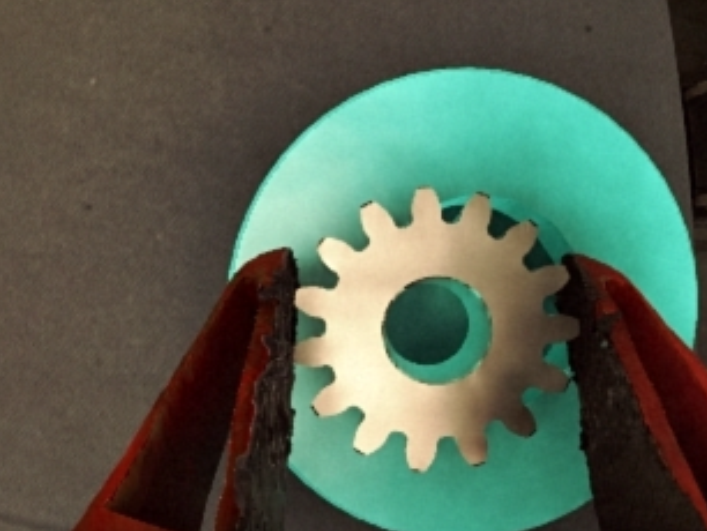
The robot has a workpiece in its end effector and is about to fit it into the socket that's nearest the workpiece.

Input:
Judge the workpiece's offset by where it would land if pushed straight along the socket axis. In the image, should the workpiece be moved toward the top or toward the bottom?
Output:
Top

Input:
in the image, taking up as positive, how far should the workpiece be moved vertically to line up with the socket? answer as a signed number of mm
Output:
+3 mm

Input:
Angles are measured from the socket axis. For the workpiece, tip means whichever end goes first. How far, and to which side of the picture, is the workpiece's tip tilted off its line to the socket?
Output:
5° to the right

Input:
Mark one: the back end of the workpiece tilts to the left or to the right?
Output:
left
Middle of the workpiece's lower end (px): [427, 324]
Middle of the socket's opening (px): [481, 306]
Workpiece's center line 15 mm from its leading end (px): [432, 327]
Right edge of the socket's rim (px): [587, 301]
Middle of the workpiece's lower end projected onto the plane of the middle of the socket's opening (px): [423, 322]
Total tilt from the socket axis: 5°
